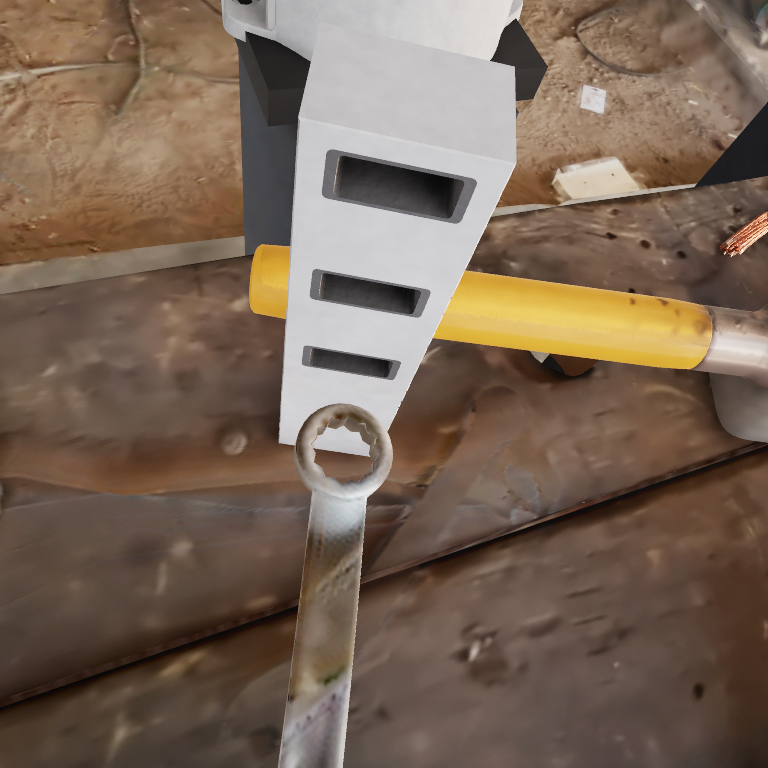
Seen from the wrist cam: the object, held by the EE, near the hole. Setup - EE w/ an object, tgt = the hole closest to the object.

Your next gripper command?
Swing the object's rear end 5.3° towards the camera, pivoting on its leading end. Twist it 3.1° counterclockwise, as seen from its rear end. Move the object 2 mm right and 6 mm towards the camera. Then slide it straight in.
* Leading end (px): (347,408)
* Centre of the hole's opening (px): (369,294)
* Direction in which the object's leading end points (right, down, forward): [0.10, -0.92, 0.38]
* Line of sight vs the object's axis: 70.3°
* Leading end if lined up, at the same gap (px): (356,398)
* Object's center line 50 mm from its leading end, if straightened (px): (317,636)
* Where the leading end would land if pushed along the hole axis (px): (360,306)
